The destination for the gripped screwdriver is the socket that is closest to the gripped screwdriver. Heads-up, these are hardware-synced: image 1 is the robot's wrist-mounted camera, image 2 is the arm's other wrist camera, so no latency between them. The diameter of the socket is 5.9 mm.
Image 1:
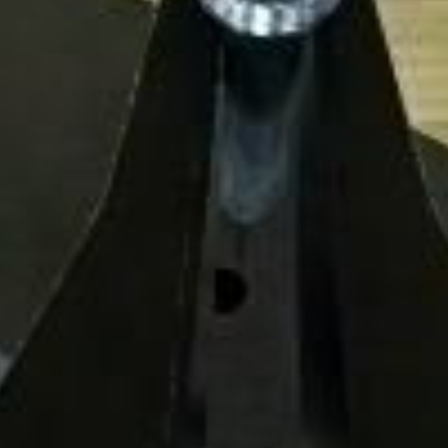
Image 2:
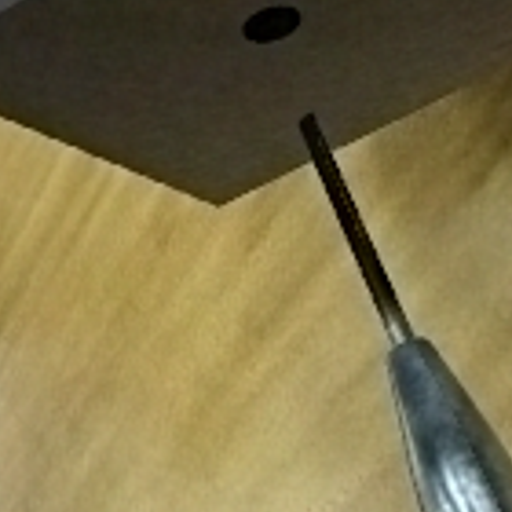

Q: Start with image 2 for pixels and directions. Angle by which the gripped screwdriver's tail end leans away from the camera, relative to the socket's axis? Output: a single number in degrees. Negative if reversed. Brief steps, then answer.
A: If it were straight, the gripped screwdriver would be seen about 63° from end-on
It's seen about 51° from end-on
Its tail end leans 63 - 51 = 12° toward the camera, so its leading end points away from the camera
=> -12
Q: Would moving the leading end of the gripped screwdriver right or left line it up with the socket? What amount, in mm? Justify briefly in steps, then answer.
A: Leading end at [305, 118], socket at [272, 24]
Gap along the axis ≈ 11.2 mm
Pushed straight in, it lands at [272, 21]
Its miss has a component of 1.7 px right
Scale that way ≈ 10.2 px/mm
Offset = 1.7 / 10.2 = 0.2 mm
=> Left, 0.2 mm
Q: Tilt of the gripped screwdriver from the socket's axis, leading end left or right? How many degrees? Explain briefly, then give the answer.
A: Leading end at [305, 118]
30 mm back along its center line: [434, 408]
If it were straight, that would be at [410, 436]
The difference has a component of 29.4 px right
At about 12.96 px/mm, that's 29.4 / 12.96 = 2.3 mm
Its tail end leans asin(2.3 / 30) = 4° that way, so its leading end points left
=> Left, 4°
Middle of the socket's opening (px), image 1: [223, 290]
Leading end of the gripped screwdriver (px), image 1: [239, 262]
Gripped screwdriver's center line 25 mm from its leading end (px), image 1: [245, 205]
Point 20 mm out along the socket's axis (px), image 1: [260, 234]
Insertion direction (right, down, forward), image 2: [-0.31, -0.88, 0.37]
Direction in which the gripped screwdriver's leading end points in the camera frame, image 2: [-0.36, -0.76, 0.55]
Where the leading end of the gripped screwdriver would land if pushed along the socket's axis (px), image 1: [220, 291]
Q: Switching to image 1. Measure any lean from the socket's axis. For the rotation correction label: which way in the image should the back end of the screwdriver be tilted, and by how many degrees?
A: Right, 11°
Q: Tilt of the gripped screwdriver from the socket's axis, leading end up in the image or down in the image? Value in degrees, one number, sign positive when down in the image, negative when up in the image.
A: -6
